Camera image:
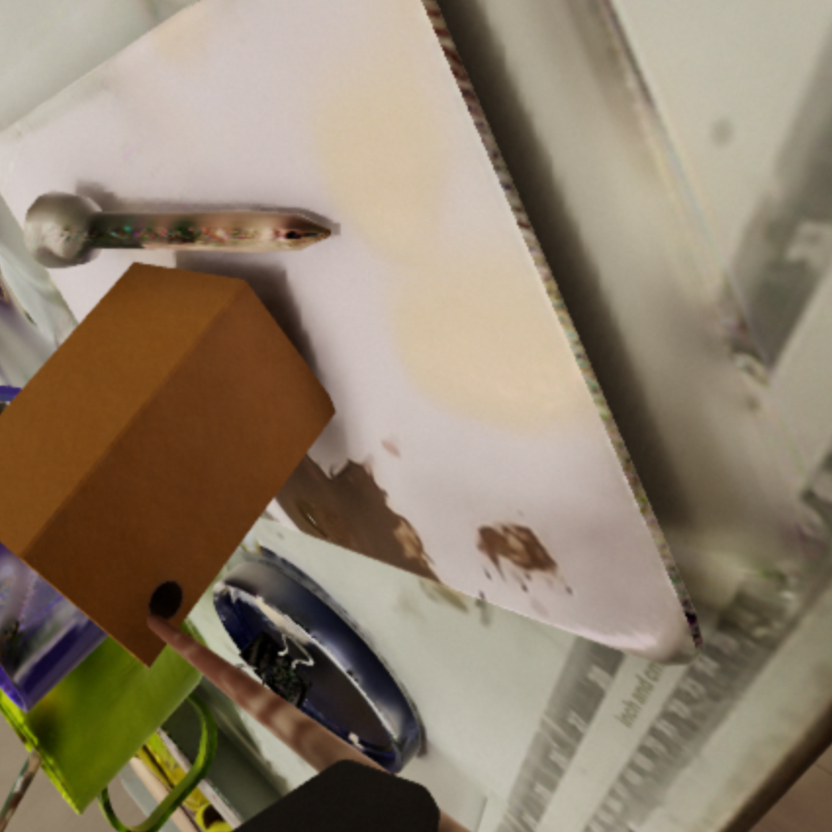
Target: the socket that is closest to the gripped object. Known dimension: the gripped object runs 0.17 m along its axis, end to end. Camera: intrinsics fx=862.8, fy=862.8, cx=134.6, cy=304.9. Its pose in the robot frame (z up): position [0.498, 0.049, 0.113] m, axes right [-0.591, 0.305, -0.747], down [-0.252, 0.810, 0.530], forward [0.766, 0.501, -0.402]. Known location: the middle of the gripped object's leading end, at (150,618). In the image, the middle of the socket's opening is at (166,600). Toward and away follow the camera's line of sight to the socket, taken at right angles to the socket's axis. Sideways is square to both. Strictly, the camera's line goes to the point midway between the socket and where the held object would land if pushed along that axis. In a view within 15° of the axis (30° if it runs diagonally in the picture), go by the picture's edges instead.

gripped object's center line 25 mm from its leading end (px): (209,663)
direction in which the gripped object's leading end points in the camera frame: [-0.41, 0.00, 0.91]
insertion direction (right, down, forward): [-0.54, -0.13, 0.83]
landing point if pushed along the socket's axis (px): (146,615)
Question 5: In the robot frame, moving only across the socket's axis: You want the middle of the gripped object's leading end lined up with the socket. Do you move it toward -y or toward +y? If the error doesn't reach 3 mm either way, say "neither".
neither
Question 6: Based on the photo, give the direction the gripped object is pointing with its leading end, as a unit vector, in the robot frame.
[0.94, 0.33, -0.06]
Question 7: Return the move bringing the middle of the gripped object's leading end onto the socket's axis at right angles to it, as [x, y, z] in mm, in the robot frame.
[-0.1, 0.7, -5.3]
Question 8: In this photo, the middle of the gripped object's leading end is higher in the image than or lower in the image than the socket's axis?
lower
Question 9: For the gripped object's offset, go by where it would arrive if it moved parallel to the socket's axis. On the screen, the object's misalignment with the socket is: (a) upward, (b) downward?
(b) downward
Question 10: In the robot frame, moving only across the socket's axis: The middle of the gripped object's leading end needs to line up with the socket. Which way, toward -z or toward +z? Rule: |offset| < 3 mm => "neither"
-z
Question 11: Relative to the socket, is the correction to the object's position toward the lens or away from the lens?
Away from the lens
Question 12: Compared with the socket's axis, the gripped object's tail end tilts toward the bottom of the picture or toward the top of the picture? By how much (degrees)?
0°
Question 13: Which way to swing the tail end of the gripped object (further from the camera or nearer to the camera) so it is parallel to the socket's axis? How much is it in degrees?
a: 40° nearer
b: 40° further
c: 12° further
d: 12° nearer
c
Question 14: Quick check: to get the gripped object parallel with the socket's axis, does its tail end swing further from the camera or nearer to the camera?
further
